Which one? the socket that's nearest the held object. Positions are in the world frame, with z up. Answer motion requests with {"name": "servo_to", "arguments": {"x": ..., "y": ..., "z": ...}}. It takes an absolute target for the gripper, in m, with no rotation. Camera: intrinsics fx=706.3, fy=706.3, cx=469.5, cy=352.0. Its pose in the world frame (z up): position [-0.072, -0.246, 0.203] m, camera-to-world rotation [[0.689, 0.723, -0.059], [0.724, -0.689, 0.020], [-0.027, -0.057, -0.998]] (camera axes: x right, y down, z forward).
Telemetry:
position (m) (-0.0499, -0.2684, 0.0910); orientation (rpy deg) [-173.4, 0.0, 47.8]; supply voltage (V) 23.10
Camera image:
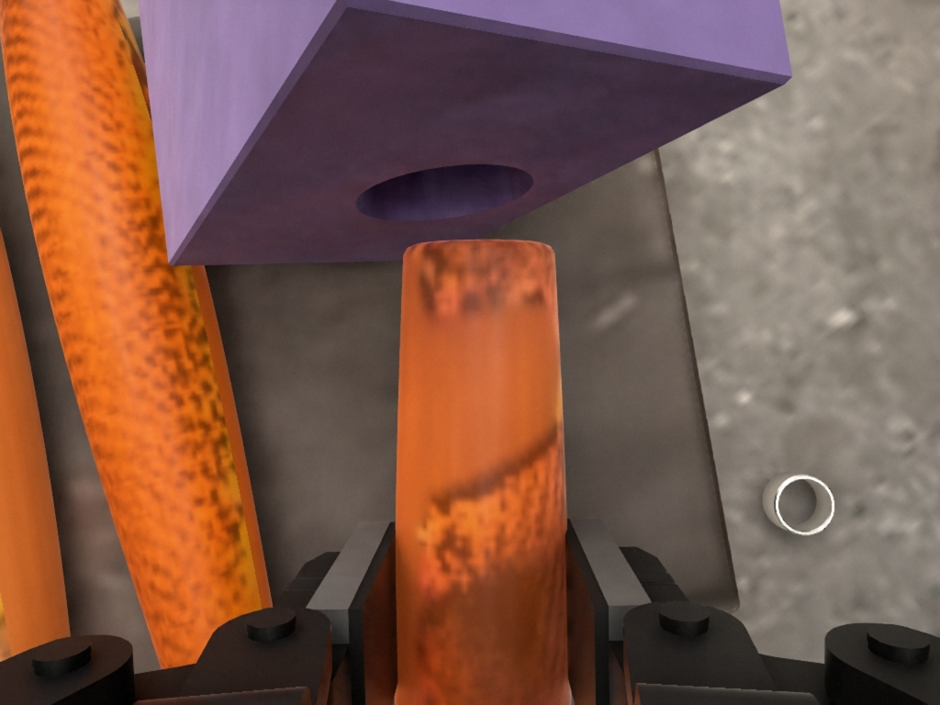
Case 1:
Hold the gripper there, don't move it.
{"name": "servo_to", "arguments": {"x": -0.0499, "y": -0.2684, "z": 0.0910}}

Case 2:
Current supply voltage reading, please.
23.10 V
